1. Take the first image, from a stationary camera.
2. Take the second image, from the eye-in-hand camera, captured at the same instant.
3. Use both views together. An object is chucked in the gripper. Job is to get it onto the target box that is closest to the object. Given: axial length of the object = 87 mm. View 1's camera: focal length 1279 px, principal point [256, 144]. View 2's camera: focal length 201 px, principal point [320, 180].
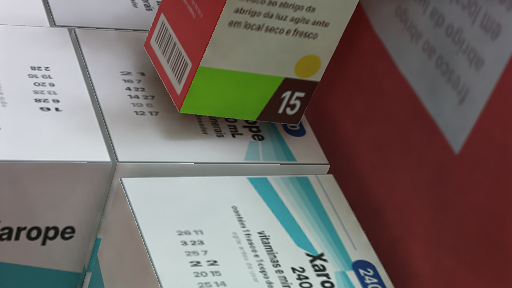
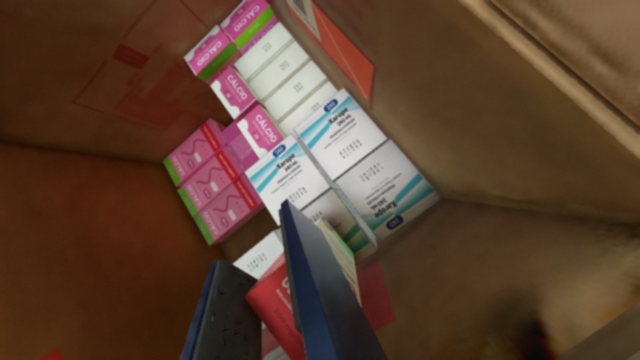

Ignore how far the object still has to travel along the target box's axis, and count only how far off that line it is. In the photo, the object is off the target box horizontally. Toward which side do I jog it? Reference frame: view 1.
The left side

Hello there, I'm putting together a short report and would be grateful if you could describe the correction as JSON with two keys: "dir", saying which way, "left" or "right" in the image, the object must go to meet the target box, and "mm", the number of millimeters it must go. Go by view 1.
{"dir": "left", "mm": 5}

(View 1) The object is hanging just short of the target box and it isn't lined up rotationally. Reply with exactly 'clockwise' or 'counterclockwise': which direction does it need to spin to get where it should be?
clockwise

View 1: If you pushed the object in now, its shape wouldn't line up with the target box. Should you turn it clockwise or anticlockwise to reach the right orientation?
Turn it clockwise.

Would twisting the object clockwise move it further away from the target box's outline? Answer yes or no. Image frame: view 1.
No

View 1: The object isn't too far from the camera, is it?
No, it isn't.

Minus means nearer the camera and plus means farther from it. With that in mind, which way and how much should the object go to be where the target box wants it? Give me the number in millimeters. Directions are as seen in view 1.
+2 mm

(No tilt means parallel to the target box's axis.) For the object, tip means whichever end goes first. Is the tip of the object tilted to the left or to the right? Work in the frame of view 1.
The tip is tilted to the left.

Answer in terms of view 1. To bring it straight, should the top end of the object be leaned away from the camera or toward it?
Lean it 6.5 degrees toward the camera.
